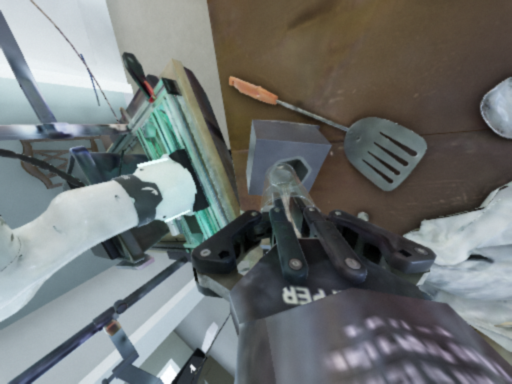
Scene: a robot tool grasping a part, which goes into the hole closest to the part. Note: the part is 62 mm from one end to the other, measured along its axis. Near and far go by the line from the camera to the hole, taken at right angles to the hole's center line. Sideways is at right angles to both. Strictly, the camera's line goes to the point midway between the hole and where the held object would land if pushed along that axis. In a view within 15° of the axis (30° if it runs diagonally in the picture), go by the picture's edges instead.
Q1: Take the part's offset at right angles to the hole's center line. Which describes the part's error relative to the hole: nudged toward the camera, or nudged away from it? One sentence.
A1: It's nudged toward the camera.
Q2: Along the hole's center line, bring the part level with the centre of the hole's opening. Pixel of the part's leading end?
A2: (279,173)
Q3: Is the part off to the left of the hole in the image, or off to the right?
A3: It's off to the left.
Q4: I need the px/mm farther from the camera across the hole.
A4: 0.6
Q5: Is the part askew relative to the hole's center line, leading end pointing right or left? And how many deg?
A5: 5° right
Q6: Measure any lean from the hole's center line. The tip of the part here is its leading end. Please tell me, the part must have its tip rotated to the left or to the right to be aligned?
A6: To the left.
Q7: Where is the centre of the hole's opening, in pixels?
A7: (289,174)
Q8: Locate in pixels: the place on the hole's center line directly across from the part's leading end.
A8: (290,176)
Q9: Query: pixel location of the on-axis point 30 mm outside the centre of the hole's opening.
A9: (296,191)
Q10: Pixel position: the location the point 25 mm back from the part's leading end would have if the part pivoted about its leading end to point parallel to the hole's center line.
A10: (284,188)
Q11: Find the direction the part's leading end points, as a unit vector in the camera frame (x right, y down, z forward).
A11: [-0.01, -0.70, 0.71]
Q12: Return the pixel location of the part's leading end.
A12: (279,174)
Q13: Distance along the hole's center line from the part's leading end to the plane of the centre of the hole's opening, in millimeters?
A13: 2.6 mm
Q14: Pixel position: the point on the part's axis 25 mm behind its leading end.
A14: (282,188)
